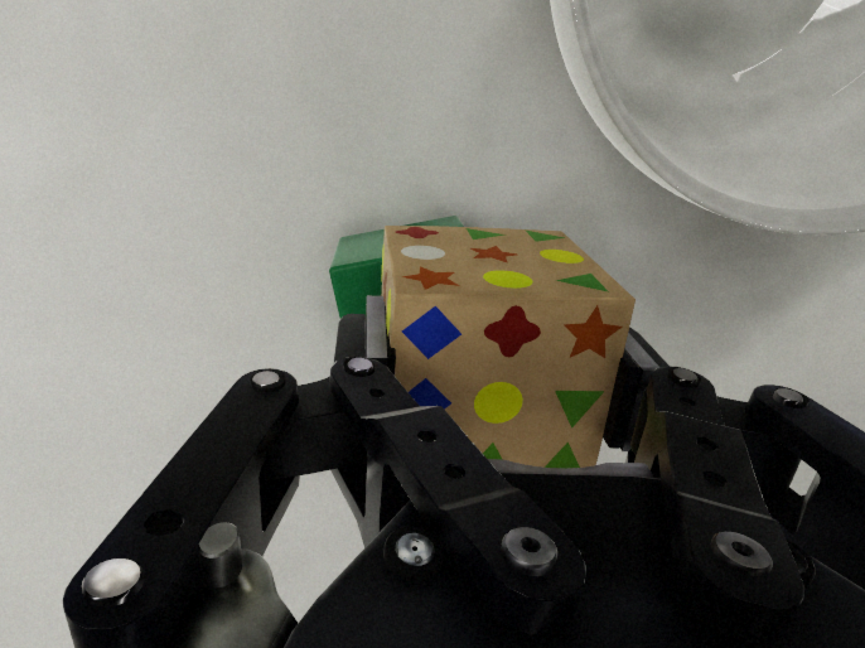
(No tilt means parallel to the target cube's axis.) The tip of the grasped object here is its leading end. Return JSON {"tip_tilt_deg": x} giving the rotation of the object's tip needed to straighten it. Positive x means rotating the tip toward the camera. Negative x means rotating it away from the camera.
{"tip_tilt_deg": -5}

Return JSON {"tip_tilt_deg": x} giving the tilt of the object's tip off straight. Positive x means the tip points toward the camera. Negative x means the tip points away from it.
{"tip_tilt_deg": 5}

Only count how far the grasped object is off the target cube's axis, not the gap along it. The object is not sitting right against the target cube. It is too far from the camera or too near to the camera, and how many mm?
Too near to the camera, by 4.6 mm.

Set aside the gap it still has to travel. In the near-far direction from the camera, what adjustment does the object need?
Move it farther from the camera.

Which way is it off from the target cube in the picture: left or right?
Right

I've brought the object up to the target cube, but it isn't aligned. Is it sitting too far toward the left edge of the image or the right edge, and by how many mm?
The right edge, 17.4 mm

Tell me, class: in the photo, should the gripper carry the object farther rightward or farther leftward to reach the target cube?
It should carry it farther leftward.

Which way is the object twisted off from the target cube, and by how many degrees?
Clockwise, 13°

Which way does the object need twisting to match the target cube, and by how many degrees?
Counterclockwise, 13°
